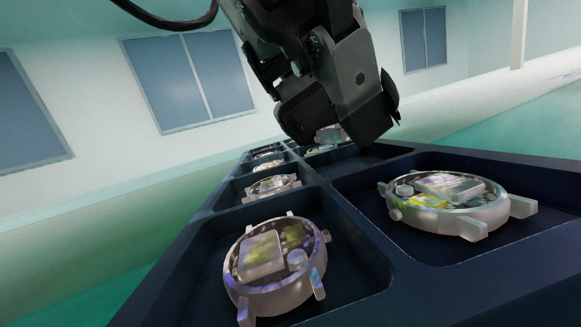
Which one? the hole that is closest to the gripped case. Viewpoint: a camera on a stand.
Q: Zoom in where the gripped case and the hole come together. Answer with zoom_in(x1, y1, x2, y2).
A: zoom_in(240, 10, 500, 270)
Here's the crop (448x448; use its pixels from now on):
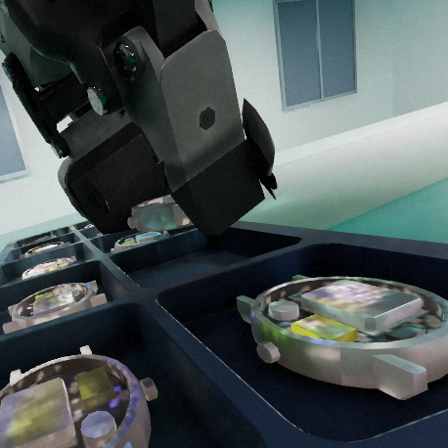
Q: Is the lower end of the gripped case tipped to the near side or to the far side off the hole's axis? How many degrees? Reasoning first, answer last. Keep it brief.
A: If it were straight, the gripped case would be seen about 80° from end-on
It's seen about 81° from end-on
Its rear end leans 81 - 80 = 1° to the far side, so its lower end points to the near side
Final answer: 1° to the near side
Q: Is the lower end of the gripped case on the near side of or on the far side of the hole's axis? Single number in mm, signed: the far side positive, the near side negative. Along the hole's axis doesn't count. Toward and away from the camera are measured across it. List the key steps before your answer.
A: Lower end at (182, 220), hole at (187, 249)
Gap along the axis ≈ 16.0 mm
Pushed straight in, it lands at (189, 258)
Its miss has a component of 9.0 px to the near side
Scale that way ≈ 0.66 px/mm
Offset = 9.0 / 0.66 = 13.6 mm
Final answer: -13.6
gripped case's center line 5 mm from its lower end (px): (179, 208)
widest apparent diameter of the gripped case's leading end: 97 px
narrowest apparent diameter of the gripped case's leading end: 15 px
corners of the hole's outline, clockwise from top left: (106, 256), (213, 224), (309, 239), (144, 290)
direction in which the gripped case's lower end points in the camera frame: [0.26, 0.94, 0.22]
